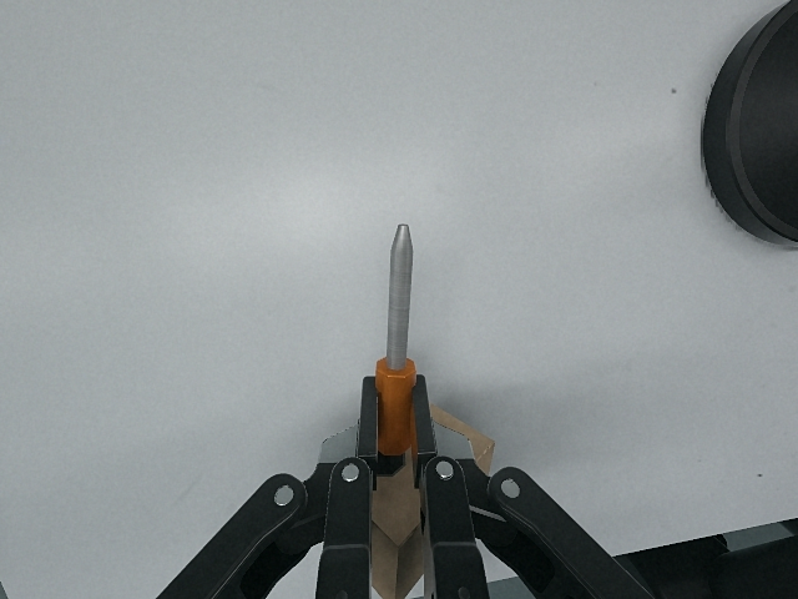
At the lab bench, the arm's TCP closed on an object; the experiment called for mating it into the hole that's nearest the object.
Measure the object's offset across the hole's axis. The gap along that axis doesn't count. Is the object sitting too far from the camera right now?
Yes

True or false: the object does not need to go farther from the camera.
True

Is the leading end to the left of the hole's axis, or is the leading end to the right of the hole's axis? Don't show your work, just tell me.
Right

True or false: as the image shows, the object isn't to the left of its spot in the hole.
True
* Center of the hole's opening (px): (383, 457)
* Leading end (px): (391, 442)
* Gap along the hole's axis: 5 mm
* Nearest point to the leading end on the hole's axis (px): (383, 448)
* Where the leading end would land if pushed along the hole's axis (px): (391, 451)
